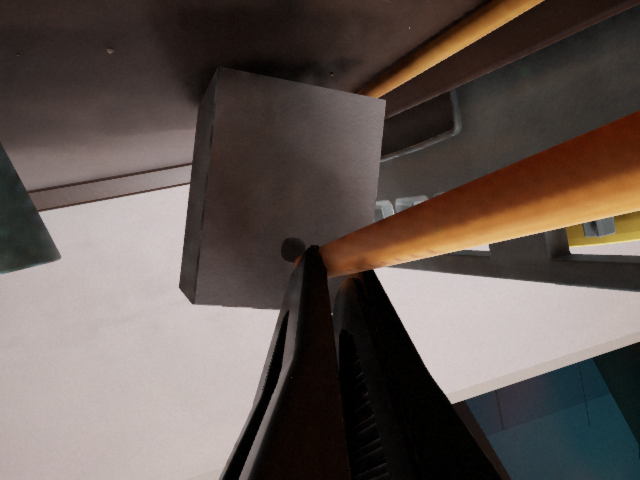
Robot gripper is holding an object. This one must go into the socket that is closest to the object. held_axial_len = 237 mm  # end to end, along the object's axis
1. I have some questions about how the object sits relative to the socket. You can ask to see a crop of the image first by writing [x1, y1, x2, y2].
[230, 200, 380, 350]
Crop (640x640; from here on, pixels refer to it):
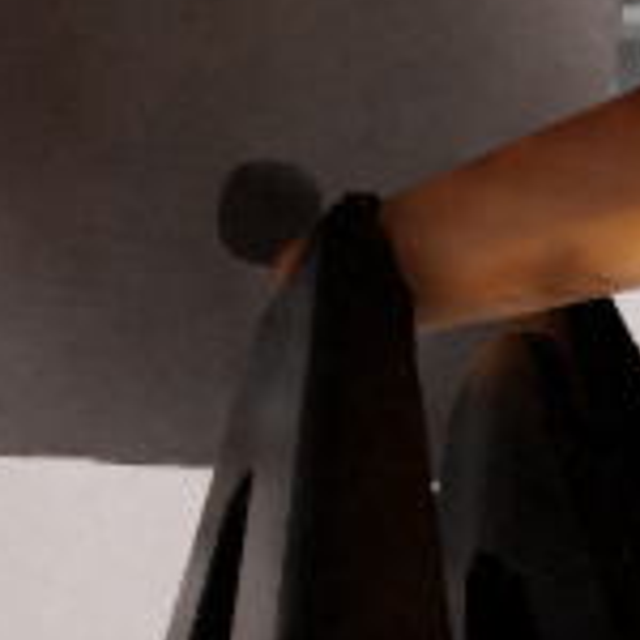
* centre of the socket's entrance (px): [270, 213]
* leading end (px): [321, 293]
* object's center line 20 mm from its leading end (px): [415, 264]
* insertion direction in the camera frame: [-0.31, -0.01, 0.95]
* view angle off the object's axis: 15 deg
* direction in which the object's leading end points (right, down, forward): [-0.28, 0.13, 0.95]
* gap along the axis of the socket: 32.3 mm
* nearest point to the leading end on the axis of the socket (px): [407, 226]
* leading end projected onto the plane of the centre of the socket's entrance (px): [197, 268]

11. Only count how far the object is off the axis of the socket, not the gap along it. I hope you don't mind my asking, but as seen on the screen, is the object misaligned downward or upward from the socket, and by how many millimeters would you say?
Downward, 4.1 mm

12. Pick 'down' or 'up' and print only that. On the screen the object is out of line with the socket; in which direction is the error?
down

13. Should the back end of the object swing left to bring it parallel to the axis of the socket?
no

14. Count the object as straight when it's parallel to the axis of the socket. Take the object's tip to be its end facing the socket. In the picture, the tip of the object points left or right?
right

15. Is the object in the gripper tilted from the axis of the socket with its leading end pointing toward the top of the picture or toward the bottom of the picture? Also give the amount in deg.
8 deg down

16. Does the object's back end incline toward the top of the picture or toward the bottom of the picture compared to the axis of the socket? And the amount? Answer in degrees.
8 deg up
